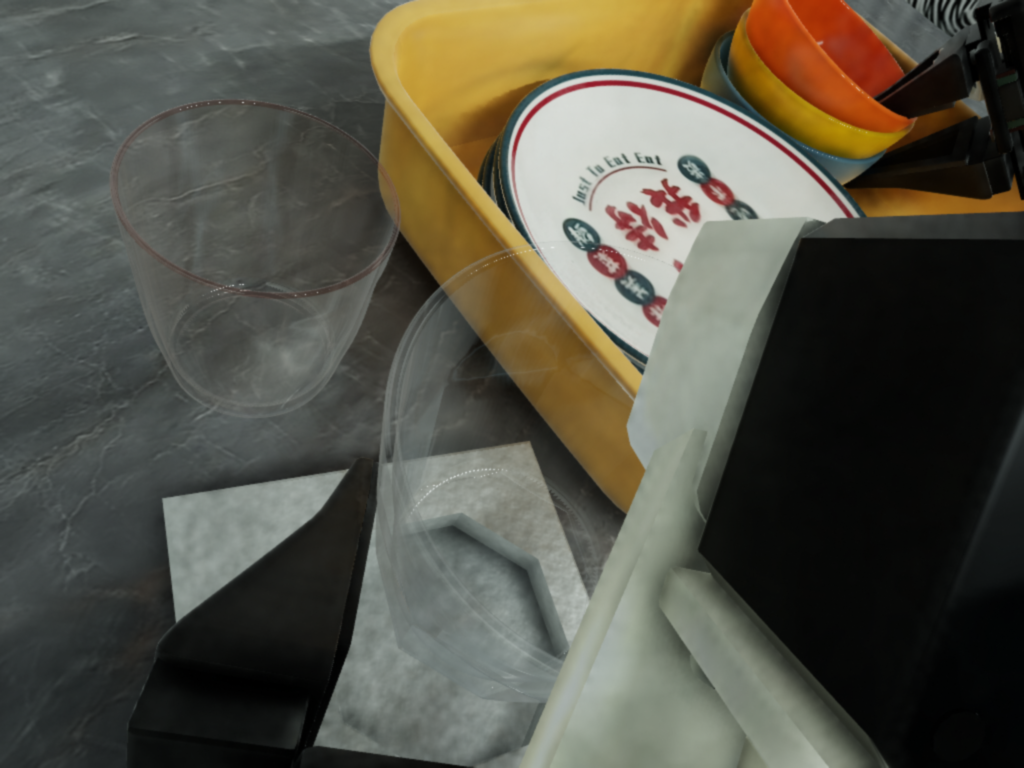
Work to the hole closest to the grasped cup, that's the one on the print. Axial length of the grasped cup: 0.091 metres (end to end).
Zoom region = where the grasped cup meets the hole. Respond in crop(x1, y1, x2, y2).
crop(180, 138, 810, 768)
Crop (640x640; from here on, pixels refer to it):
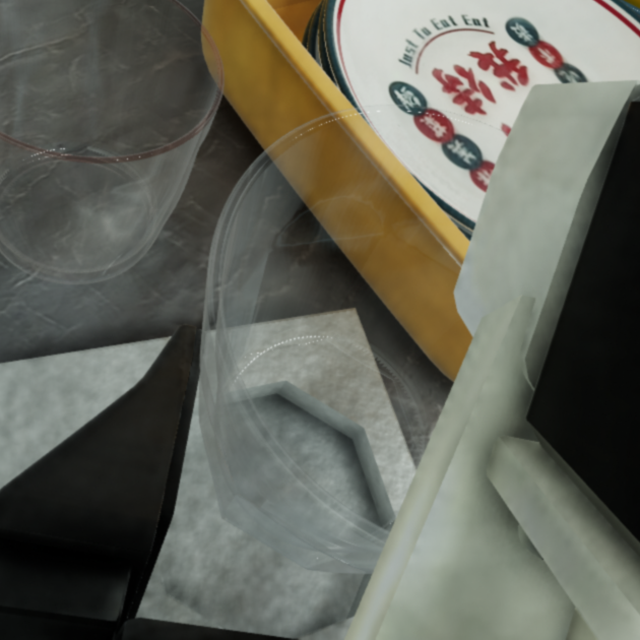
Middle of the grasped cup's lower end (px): (314, 443)
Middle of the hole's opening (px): (274, 501)
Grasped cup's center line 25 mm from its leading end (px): (342, 416)
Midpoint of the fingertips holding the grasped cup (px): (351, 386)
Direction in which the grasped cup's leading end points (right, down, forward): [-0.29, 0.49, 0.82]
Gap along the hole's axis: 10.4 mm
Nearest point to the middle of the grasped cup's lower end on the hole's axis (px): (285, 490)
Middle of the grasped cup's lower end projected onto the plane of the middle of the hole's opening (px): (303, 455)
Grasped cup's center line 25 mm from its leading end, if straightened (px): (346, 409)
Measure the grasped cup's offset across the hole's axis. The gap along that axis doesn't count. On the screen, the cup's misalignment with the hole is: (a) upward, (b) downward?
(a) upward
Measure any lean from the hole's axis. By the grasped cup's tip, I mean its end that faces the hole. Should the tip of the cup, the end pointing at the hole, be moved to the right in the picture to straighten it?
No
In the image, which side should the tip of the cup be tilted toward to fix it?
Left
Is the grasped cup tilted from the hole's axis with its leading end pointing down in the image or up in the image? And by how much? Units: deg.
3.9° up
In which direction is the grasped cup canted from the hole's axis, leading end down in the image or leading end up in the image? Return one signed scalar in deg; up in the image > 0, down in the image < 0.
3.9
